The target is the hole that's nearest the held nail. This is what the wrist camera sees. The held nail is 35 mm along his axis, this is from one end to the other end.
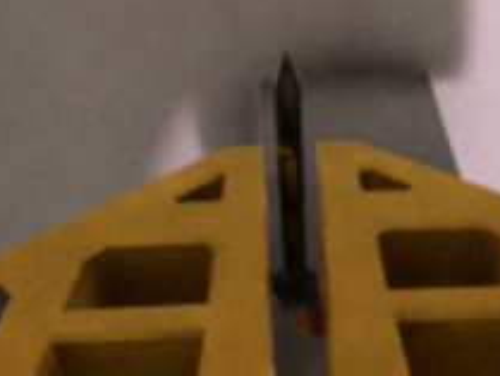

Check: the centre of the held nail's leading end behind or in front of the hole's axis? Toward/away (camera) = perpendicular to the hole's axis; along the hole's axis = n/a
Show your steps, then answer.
Leading end at (295, 293), hole at (319, 312)
Gap along the axis ≈ 5.6 mm
Pushed straight in, it lands at (298, 326)
Its miss has a component of 13.0 px toward the viewer
Scale that way ≈ 6.9 px/mm
Offset = 13.0 / 6.9 = 1.9 mm
Answer: in front
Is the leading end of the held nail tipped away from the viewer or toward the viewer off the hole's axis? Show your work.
If it were straight, the held nail would be seen about 42° from end-on
It's seen about 40° from end-on
Its back end leans 42 - 40 = 2° toward the viewer, so its leading end points away from the viewer
Answer: away
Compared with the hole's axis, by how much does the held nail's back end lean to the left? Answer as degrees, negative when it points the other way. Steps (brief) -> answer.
Leading end at (295, 293)
30 mm back along its center line: (287, 90)
If it were straight, that would be at (280, 84)
The difference has a component of 6.1 px to the right
At about 9.58 px/mm, that's 6.1 / 9.58 = 0.6 mm
Its back end leans asin(0.6 / 30) = 1° that way, so its leading end points to the left
Answer: -1
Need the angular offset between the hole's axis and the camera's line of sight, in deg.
41
